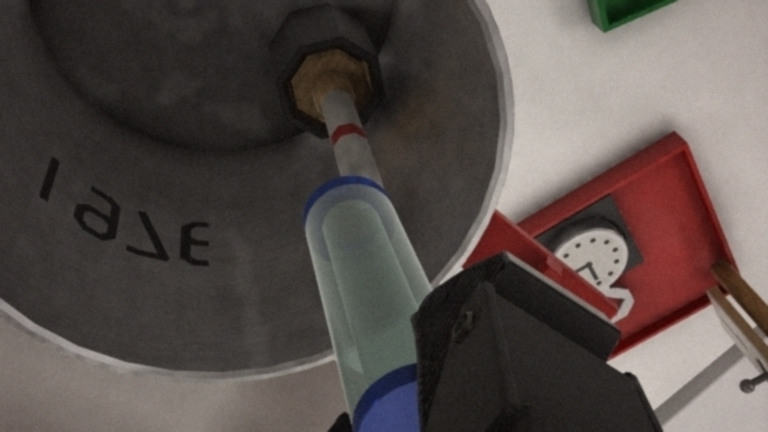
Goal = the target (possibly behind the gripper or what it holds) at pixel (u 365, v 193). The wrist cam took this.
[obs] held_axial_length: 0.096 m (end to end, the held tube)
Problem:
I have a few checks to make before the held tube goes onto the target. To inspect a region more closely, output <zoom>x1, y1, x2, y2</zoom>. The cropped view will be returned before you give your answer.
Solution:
<zoom>270, 180, 480, 390</zoom>
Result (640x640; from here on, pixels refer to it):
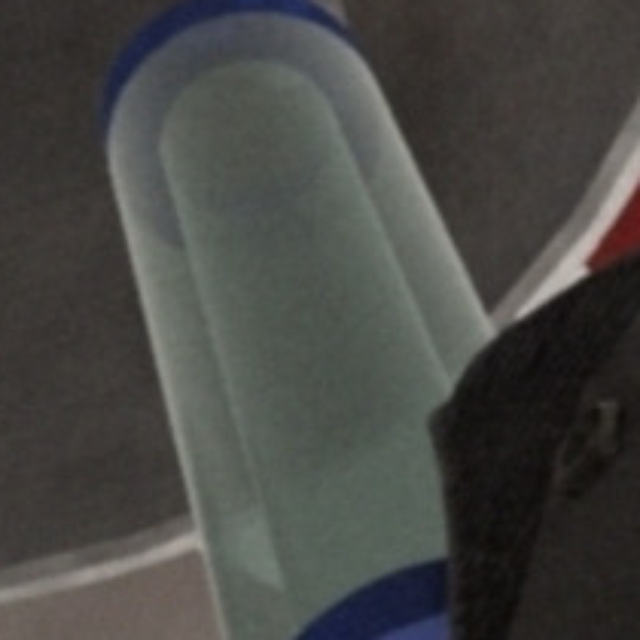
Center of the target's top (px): [291, 42]
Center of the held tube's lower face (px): [237, 111]
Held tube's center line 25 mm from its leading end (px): [281, 235]
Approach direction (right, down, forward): [-0.19, -0.54, 0.82]
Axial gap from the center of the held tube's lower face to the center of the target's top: 9.0 mm
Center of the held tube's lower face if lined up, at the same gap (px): [306, 88]
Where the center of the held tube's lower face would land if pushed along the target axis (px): [225, 64]
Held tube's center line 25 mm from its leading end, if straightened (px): [278, 257]

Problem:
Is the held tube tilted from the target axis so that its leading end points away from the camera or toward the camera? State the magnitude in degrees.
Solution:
5 degrees away

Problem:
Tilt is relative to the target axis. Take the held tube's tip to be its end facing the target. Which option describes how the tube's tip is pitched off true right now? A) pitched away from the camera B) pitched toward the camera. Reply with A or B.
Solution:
A

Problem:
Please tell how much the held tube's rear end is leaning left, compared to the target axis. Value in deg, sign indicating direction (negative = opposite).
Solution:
-2

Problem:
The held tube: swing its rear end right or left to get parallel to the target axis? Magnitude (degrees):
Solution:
2 degrees left

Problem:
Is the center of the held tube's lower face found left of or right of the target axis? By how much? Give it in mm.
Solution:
7.3 mm left

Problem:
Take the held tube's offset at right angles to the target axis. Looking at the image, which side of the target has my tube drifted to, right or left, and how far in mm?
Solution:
Left, 7.3 mm

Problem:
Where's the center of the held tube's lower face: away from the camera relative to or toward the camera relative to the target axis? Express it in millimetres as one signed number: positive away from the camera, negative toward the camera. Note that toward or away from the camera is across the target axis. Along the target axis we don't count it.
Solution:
0.3

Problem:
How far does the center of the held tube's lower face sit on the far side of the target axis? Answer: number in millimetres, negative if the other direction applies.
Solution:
0.3
